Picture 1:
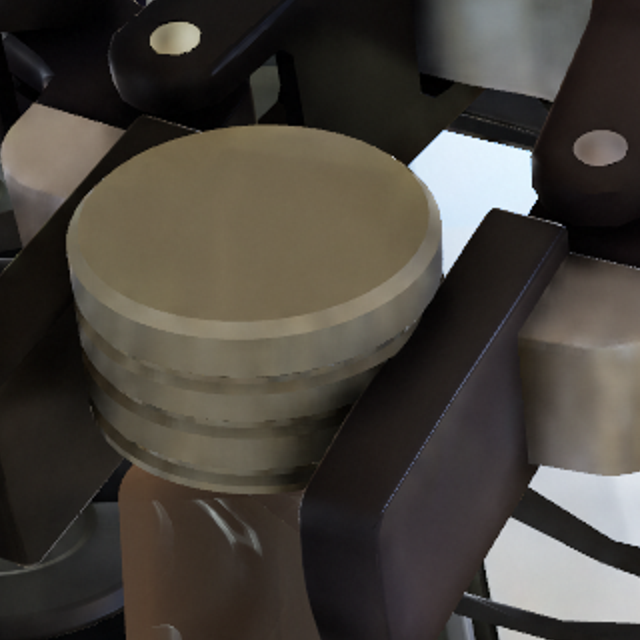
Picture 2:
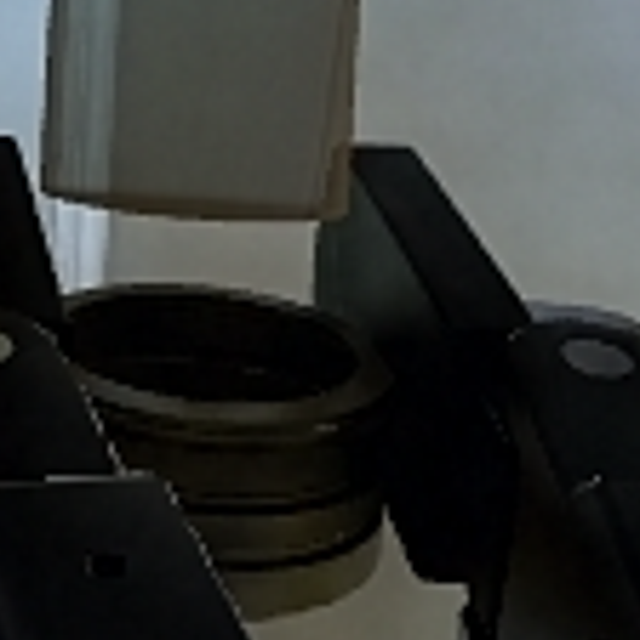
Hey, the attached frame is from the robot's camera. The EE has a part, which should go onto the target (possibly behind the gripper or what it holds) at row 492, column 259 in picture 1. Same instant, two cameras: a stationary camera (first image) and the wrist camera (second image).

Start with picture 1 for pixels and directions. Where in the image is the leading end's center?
[269, 382]
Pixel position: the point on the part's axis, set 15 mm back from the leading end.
[255, 238]
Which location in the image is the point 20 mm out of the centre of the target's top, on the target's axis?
[255, 292]
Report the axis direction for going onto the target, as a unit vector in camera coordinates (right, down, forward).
[-0.05, 0.83, 0.55]
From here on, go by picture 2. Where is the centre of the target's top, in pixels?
[191, 198]
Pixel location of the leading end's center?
[203, 343]
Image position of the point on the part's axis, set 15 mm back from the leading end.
[191, 512]
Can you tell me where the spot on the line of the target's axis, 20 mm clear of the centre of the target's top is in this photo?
[178, 439]
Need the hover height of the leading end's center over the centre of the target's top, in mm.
12.2 mm
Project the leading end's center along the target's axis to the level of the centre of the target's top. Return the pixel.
[211, 197]
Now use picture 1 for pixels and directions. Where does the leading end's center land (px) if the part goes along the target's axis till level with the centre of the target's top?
[271, 503]
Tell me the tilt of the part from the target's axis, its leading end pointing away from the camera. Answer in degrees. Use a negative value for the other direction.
+8
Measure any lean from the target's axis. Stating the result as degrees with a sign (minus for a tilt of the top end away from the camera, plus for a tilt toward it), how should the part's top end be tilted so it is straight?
-8°
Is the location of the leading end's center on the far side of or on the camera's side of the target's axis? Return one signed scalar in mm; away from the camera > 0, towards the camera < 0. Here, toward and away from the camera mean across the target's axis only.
-2.0
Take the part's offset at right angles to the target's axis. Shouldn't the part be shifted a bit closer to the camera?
No
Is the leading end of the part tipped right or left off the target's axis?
right
